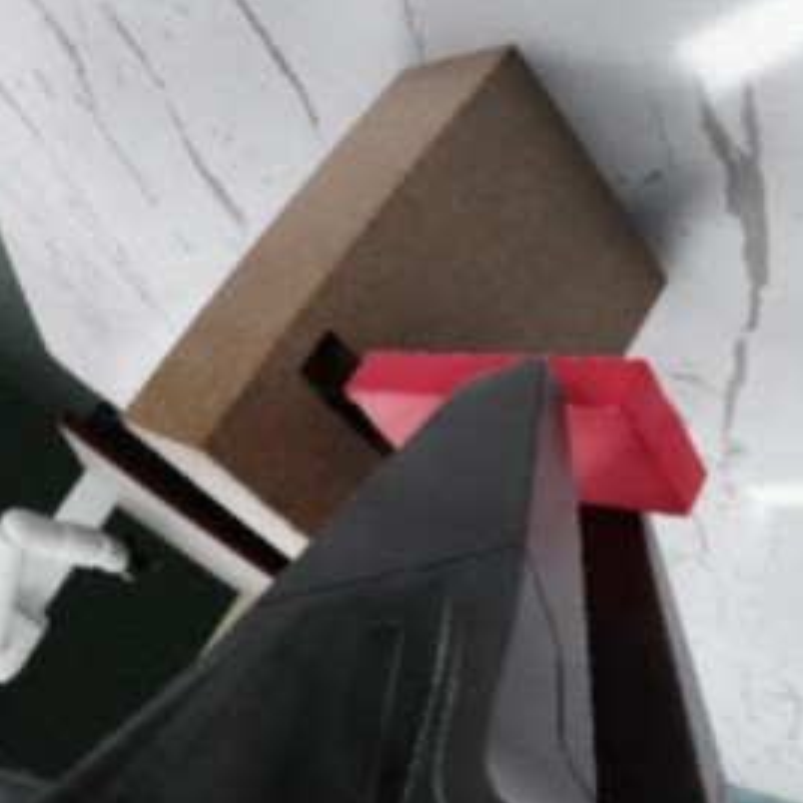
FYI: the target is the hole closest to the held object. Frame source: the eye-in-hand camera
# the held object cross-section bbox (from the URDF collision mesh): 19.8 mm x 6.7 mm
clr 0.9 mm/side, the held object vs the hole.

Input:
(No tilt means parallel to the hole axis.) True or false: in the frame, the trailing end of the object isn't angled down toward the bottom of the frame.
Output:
True
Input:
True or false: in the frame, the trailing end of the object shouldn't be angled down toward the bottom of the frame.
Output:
False
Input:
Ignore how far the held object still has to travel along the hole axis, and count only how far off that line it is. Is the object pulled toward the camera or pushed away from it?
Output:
pulled
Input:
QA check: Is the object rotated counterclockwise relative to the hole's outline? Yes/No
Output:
No
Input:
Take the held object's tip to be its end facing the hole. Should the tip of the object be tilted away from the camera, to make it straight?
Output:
Yes
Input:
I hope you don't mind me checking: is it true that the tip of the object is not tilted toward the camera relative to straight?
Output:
No
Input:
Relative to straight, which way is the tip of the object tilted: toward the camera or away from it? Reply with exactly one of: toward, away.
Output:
toward
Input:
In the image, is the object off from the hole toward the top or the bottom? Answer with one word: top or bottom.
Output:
bottom
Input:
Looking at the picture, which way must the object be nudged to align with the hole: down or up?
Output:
Up
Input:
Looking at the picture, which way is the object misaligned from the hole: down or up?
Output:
Down
